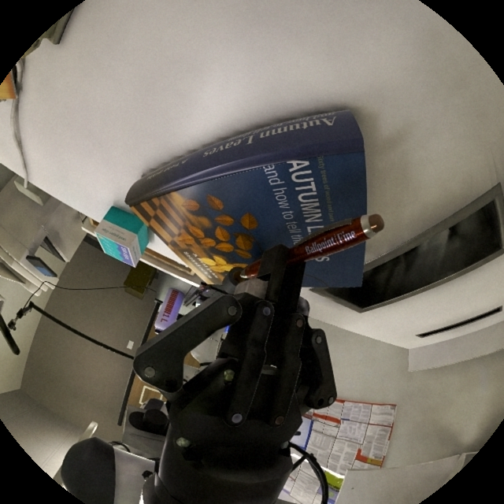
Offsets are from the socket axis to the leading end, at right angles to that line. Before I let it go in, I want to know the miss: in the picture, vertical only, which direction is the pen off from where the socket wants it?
Down
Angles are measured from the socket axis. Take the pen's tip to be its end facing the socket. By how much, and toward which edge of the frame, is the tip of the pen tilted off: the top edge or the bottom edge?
10° toward the top edge
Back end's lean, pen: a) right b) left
a
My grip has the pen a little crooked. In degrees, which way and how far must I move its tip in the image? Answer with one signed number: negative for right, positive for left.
-7°
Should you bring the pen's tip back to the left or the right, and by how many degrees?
The right, 7°
